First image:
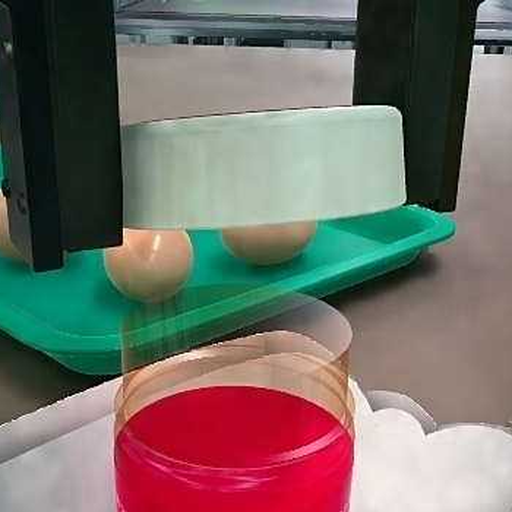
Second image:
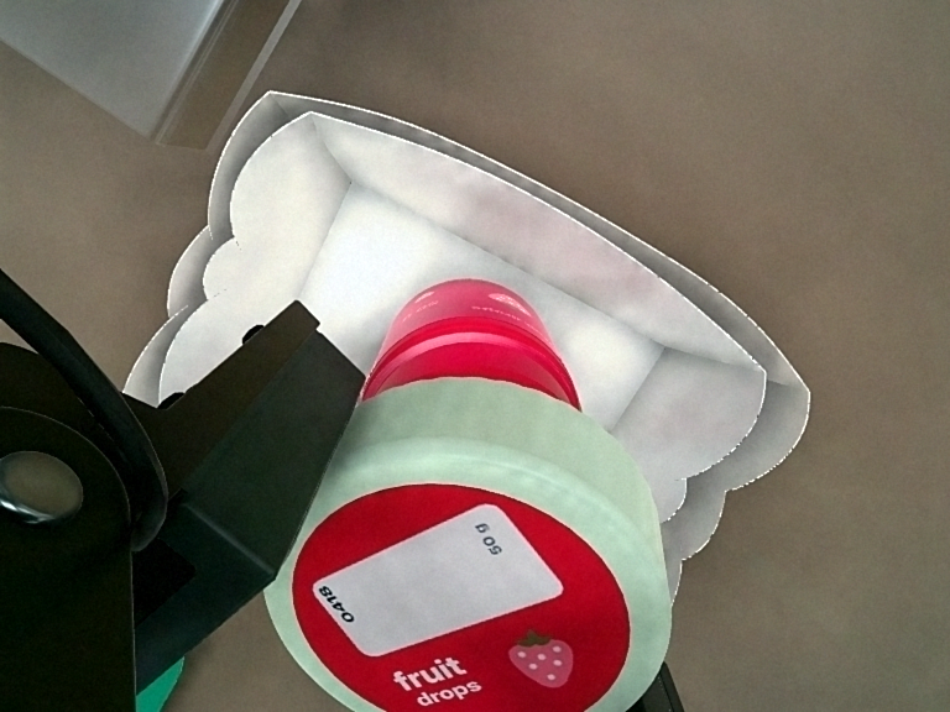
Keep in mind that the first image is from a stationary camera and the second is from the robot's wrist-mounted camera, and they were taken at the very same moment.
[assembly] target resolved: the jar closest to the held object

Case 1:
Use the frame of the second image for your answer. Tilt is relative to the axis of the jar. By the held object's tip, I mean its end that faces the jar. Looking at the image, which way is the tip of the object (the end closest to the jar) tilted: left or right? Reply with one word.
right
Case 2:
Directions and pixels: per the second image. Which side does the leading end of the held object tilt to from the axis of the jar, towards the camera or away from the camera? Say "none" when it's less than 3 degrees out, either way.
Towards
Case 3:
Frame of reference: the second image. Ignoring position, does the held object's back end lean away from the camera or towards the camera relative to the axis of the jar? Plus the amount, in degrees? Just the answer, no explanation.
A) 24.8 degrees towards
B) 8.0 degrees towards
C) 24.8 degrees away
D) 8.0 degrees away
D
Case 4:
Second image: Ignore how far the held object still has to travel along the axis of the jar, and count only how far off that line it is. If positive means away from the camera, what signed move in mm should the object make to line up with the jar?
+4.4 mm
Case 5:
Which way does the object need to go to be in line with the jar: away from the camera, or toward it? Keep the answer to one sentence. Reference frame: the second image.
It needs to go away from the camera.
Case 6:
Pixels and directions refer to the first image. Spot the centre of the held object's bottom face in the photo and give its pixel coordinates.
(260, 211)
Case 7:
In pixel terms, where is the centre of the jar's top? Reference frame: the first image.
(236, 325)
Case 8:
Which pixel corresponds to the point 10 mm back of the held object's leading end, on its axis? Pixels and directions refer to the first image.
(256, 159)
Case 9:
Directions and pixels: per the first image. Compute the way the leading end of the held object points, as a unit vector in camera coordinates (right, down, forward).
[0.07, 0.97, 0.21]
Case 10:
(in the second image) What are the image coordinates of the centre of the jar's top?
(472, 481)
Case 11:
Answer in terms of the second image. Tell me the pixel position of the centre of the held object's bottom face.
(475, 532)
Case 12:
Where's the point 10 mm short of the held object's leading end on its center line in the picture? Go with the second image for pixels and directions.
(465, 580)
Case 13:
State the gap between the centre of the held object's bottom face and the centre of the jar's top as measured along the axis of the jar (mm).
24.6 mm
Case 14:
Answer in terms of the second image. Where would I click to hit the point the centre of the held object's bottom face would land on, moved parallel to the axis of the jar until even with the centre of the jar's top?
(471, 460)
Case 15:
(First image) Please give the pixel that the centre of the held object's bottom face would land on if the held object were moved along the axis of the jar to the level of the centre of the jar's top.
(257, 328)
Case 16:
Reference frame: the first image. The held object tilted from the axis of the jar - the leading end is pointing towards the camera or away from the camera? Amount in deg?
Towards, 12.1 degrees
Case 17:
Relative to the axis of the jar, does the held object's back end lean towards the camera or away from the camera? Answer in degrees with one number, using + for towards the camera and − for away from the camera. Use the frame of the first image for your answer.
-12.1
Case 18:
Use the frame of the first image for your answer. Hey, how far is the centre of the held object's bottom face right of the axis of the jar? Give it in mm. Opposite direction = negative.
4.3
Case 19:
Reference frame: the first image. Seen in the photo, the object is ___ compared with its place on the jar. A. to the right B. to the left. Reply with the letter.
A
